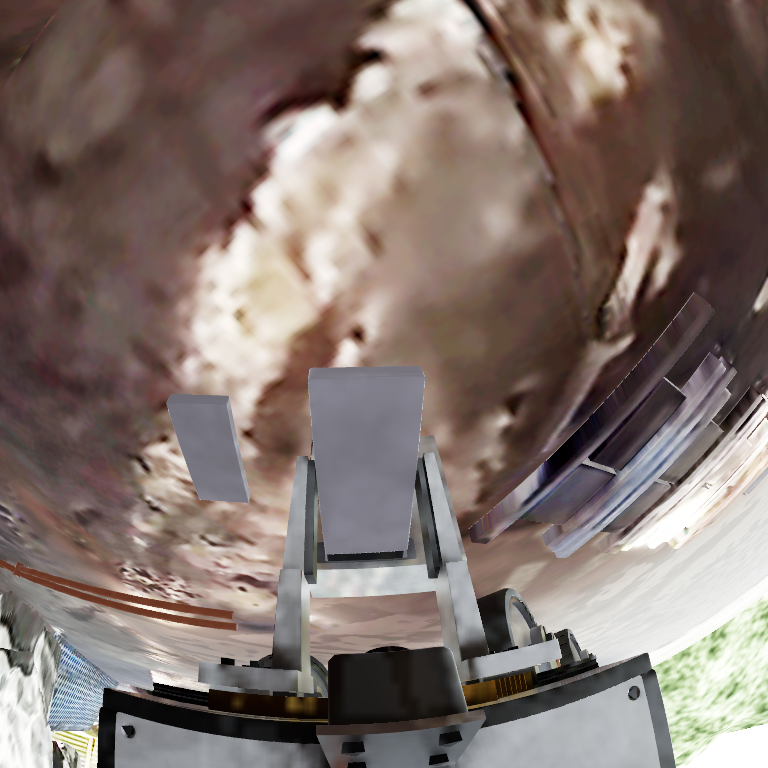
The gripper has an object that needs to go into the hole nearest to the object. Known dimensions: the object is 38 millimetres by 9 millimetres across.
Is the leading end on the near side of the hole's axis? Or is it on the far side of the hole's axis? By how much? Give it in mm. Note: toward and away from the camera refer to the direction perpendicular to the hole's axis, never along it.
0.6 mm to the far side
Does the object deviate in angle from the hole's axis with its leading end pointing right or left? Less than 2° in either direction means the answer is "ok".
ok
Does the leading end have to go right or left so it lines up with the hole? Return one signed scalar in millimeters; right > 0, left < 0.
-0.1
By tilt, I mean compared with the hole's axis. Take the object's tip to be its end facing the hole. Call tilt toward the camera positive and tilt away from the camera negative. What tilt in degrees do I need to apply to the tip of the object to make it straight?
-8°
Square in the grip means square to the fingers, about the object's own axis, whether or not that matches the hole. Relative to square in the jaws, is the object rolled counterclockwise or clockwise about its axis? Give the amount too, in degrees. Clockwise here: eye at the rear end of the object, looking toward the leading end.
1° counterclockwise
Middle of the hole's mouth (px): (365, 551)
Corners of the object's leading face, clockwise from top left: (325, 540), (405, 536), (407, 550), (325, 555)
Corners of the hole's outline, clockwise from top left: (325, 544), (405, 540), (407, 557), (325, 561)
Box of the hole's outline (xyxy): [325, 540, 407, 561]
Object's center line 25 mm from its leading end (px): (365, 510)
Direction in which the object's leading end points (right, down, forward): [-0.03, 0.88, 0.47]
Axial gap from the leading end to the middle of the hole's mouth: 3.9 mm
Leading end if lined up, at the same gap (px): (366, 547)
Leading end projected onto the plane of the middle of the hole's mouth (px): (366, 550)
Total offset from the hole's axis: 0.6 mm
